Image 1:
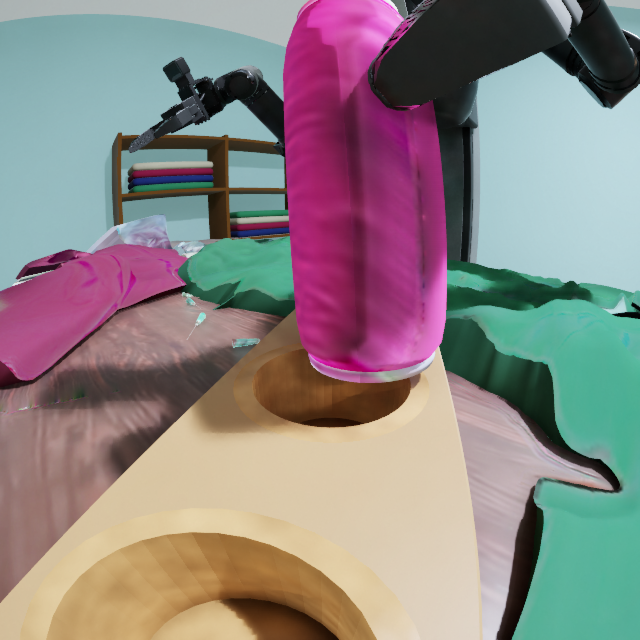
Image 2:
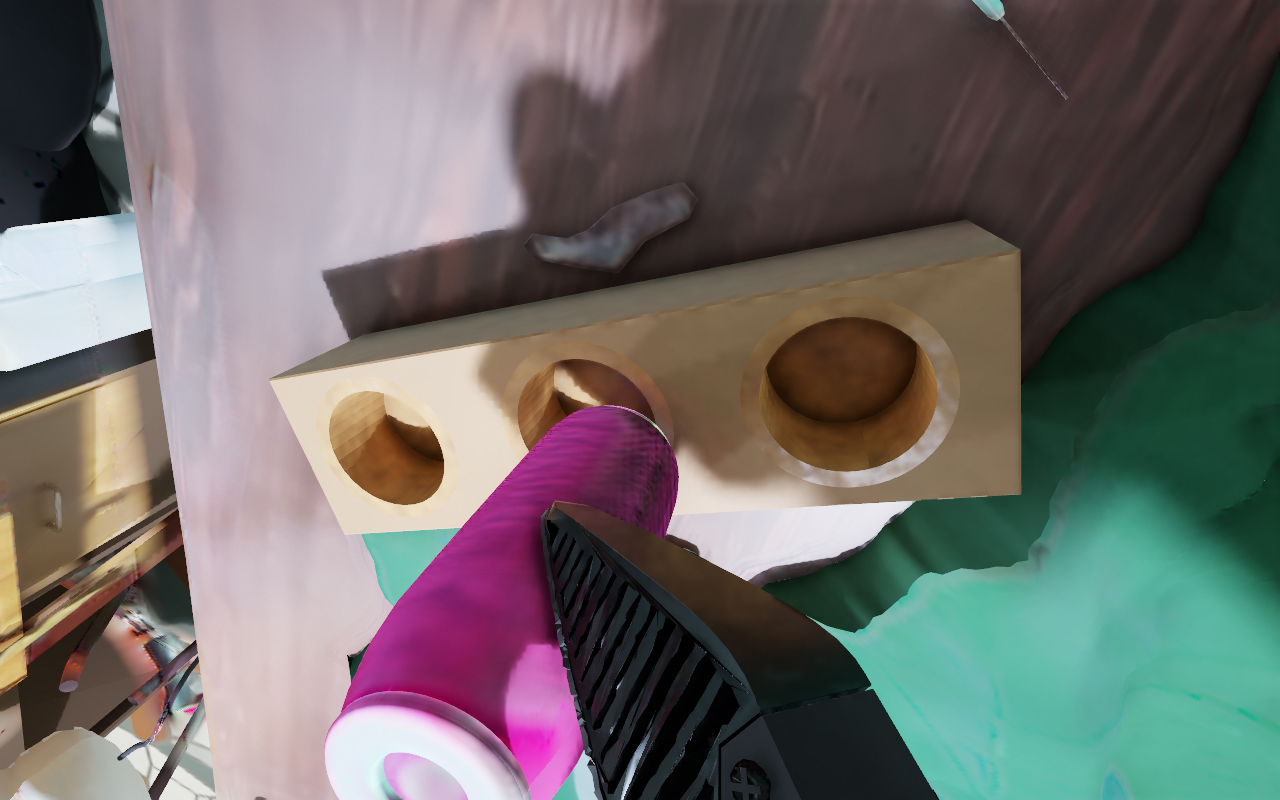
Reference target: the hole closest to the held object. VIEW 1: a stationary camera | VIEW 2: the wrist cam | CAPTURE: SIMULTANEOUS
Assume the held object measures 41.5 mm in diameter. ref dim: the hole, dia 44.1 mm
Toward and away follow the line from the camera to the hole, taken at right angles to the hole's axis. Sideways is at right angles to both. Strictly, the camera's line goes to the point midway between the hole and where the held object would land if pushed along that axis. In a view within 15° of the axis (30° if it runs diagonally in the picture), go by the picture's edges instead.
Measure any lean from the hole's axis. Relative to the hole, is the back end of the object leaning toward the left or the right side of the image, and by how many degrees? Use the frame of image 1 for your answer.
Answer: Toward the left side, 4 degrees

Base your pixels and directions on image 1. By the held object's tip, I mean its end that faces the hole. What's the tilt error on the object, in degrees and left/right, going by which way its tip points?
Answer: 4° right

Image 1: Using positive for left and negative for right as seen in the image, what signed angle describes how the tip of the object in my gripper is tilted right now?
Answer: -4°

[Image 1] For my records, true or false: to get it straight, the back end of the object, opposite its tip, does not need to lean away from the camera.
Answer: True

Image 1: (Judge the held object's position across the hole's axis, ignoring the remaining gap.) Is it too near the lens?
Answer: No

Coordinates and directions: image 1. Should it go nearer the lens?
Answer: Yes

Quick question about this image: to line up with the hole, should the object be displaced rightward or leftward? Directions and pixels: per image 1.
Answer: It should be displaced leftward.
